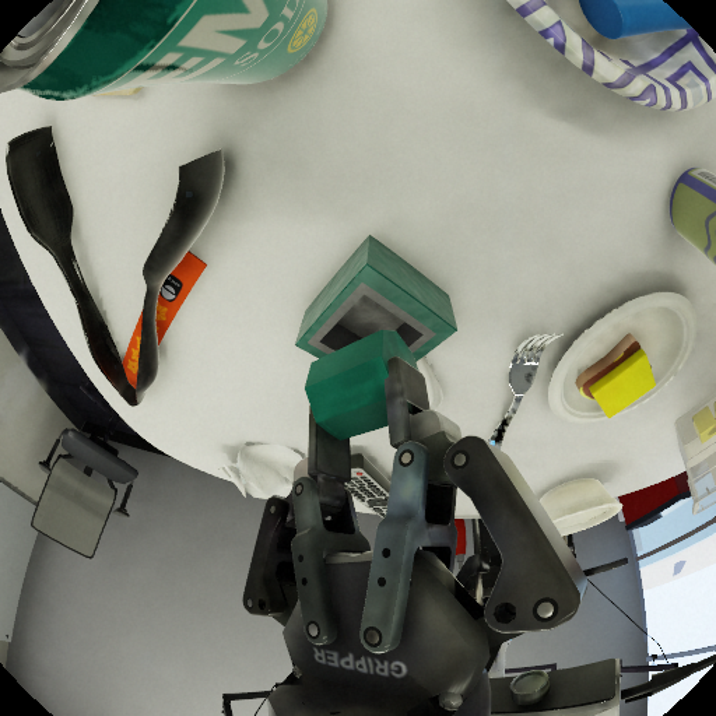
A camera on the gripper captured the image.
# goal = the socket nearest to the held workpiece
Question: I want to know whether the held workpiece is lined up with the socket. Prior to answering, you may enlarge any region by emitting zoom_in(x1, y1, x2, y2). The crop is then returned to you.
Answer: zoom_in(280, 250, 470, 440)
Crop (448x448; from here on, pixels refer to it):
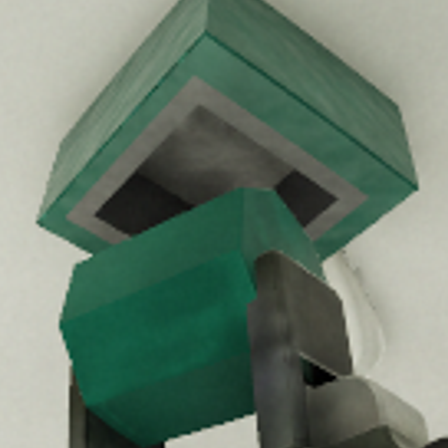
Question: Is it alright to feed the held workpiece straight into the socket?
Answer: No. Twist the held workpiece 19° counterclockwise, as seen from its tail end. Then slide it straight in.
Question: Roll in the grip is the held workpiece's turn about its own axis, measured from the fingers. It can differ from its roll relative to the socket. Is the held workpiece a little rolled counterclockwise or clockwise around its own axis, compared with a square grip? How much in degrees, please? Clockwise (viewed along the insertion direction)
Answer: 7° clockwise
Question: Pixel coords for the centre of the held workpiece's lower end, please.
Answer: x=212, y=251
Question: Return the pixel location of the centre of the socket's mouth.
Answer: x=213, y=207
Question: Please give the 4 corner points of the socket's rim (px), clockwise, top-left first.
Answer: x=198, y=103, x=339, y=199, x=225, y=290, x=92, y=215
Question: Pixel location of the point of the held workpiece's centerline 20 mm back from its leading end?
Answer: x=206, y=321
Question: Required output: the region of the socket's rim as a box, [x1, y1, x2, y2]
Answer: [92, 103, 339, 290]
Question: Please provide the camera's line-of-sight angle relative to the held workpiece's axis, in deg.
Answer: 44
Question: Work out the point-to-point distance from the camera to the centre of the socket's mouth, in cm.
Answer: 17.4 cm
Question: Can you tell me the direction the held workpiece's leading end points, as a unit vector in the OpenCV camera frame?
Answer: [0.09, -0.69, 0.72]
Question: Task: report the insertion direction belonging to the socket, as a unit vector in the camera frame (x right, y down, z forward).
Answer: [0.07, -0.71, 0.70]
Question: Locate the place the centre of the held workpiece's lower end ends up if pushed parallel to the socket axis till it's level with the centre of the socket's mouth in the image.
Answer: x=215, y=206
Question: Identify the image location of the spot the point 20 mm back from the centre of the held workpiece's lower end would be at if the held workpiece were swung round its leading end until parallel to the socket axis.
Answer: x=207, y=324
